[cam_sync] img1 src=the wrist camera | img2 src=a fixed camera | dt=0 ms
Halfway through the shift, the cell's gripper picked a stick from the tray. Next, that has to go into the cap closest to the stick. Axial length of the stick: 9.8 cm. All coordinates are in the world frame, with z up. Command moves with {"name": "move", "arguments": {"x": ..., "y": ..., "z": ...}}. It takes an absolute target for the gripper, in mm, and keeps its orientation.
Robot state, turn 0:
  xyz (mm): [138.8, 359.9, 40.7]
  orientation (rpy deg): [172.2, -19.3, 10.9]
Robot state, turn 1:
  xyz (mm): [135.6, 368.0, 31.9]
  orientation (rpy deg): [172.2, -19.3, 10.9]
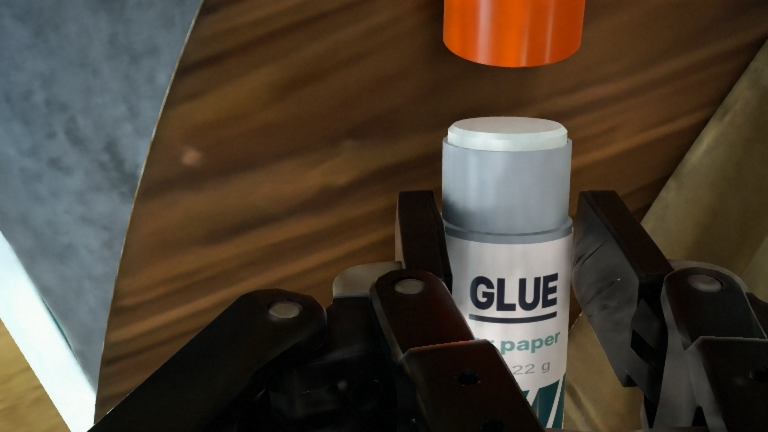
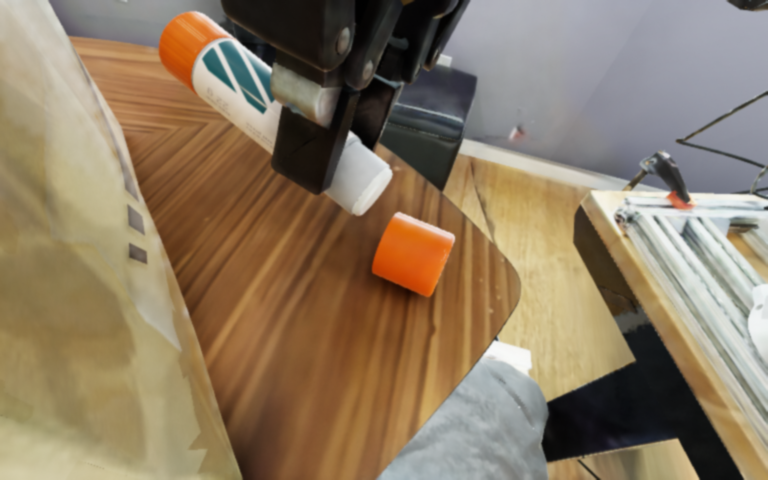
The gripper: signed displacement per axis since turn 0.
[-3.2, 8.1, -8.8]

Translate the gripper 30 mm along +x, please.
{"name": "move", "arguments": {"x": 165.6, "y": 368.0, "z": 31.9}}

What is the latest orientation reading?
[172.2, -19.3, 10.9]
